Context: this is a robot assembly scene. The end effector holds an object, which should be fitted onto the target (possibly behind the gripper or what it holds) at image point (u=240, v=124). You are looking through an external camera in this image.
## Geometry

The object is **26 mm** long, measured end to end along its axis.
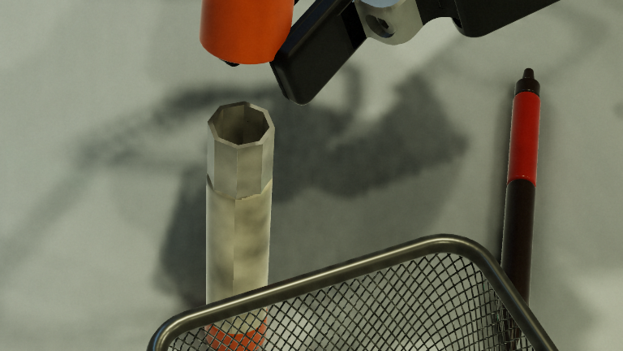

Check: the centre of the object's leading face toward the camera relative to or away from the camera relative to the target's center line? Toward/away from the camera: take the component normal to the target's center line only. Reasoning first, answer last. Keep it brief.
Leading end at (243, 42), target at (240, 124)
Gap along the axis ≈ 36.5 mm
Pushed straight on, it lands at (241, 136)
Its miss has a component of 12.0 px toward the camera
Scale that way ≈ 2.52 px/mm
Offset = 12.0 / 2.52 = 4.8 mm
Answer: Toward
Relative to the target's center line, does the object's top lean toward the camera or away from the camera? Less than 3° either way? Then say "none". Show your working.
If it were straight, the object would be seen about 47° from end-on
It's seen about 59° from end-on
Its top leans 59 - 47 = 12° away from the camera, so its leading end points toward the camera
Answer: Away
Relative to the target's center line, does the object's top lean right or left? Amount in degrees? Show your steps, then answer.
Leading end at (243, 42)
10 mm back along its center line: (247, 9)
If it were straight, that would be at (244, 14)
The difference has a component of 2.2 px right
At about 3.79 px/mm, that's 2.2 / 3.79 = 0.6 mm
Its top leans asin(0.6 / 10) = 3° that way, so its leading end points left
Answer: Right, 3°
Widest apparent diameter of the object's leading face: 91 px
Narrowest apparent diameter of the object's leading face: 47 px
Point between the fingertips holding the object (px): (249, 60)
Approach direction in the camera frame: [-0.05, 0.67, 0.74]
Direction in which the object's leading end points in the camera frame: [-0.11, 0.81, 0.58]
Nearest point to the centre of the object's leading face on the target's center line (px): (243, 29)
